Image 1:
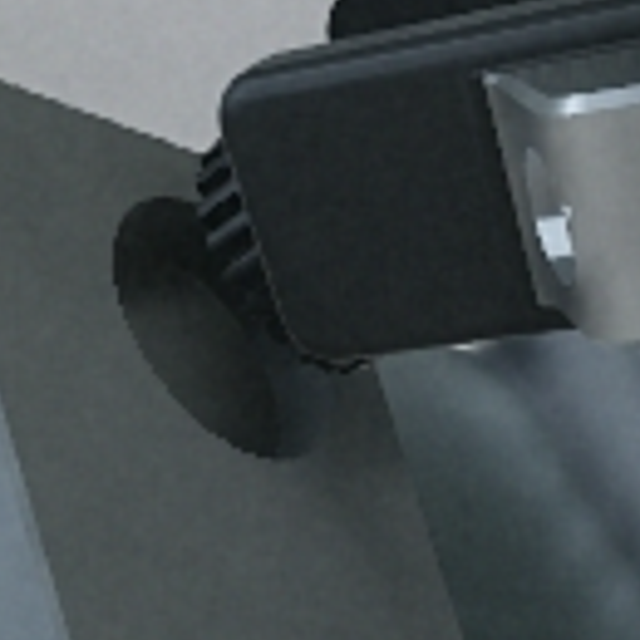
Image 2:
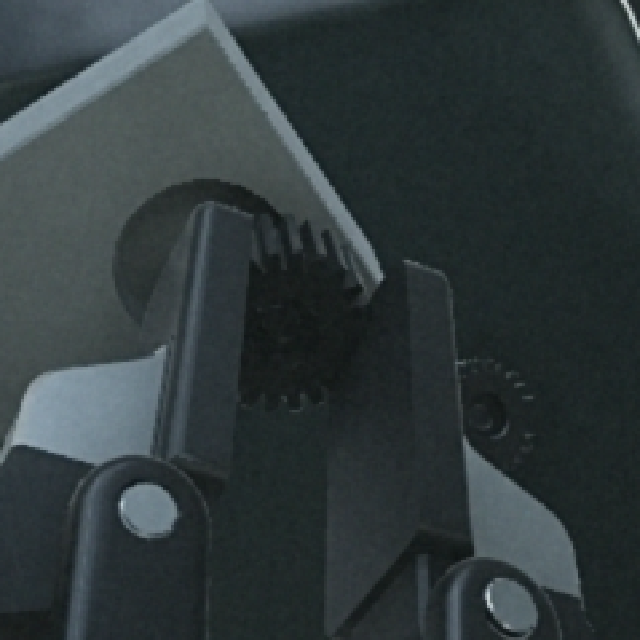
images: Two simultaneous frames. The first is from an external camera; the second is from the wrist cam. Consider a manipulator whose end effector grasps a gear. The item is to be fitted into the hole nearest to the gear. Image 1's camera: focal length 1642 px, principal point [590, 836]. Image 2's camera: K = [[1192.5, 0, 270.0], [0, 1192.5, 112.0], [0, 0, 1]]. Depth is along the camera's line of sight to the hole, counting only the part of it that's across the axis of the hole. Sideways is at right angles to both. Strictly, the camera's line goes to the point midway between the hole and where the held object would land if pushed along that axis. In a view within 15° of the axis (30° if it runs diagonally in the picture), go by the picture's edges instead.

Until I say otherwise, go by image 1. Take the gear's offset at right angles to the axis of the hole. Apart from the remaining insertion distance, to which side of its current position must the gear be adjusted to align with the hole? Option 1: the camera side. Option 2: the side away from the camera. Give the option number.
1
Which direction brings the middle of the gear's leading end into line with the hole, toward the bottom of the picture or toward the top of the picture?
down
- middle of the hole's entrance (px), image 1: [230, 329]
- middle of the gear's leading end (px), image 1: [288, 260]
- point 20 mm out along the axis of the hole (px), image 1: [403, 204]
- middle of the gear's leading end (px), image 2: [275, 290]
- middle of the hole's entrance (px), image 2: [205, 267]
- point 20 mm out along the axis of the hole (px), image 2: [208, 335]
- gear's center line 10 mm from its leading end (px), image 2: [282, 327]
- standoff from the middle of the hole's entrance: 2.9 mm
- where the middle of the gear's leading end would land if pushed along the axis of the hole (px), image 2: [273, 281]
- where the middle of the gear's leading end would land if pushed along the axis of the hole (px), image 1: [265, 277]
